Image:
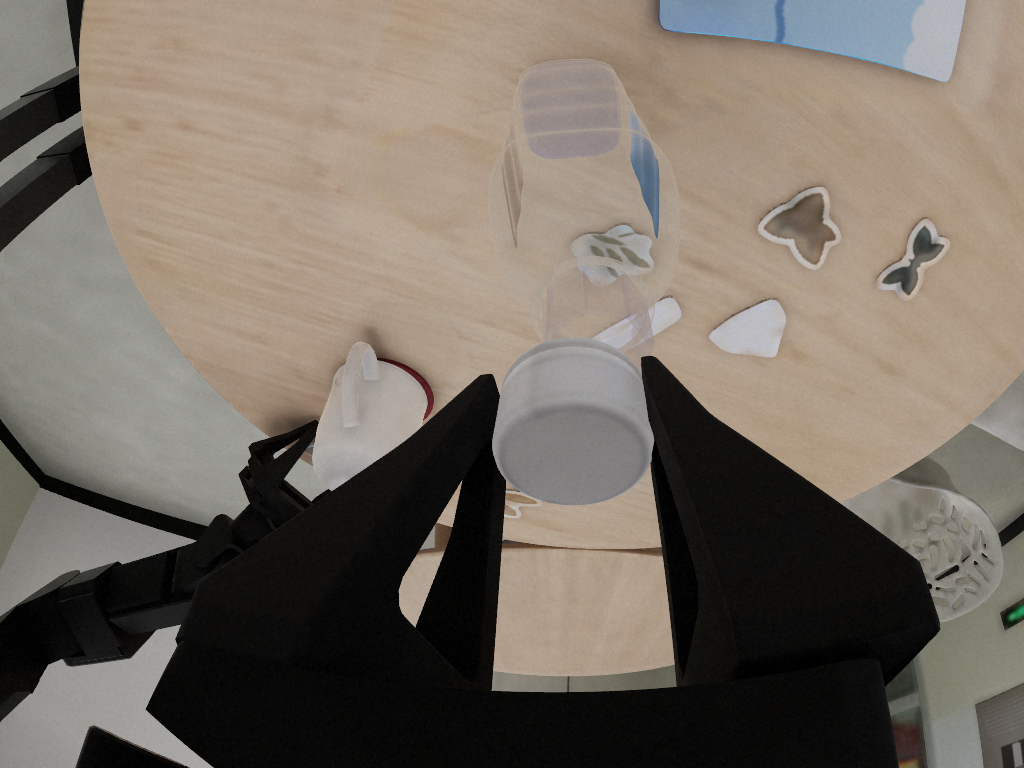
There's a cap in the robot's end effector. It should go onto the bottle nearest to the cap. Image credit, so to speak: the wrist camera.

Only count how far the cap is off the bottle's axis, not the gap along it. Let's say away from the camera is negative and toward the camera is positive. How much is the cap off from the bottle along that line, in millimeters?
-3.8 mm

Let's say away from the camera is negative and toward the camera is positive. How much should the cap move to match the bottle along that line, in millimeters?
+3.8 mm

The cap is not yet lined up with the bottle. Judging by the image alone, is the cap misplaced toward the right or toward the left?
Toward the left

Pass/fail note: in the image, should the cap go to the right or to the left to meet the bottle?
To the right

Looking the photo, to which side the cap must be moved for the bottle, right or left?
Right

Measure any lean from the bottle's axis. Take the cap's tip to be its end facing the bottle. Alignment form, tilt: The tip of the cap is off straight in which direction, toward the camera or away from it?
The tip is off straight by 7° away from the camera.
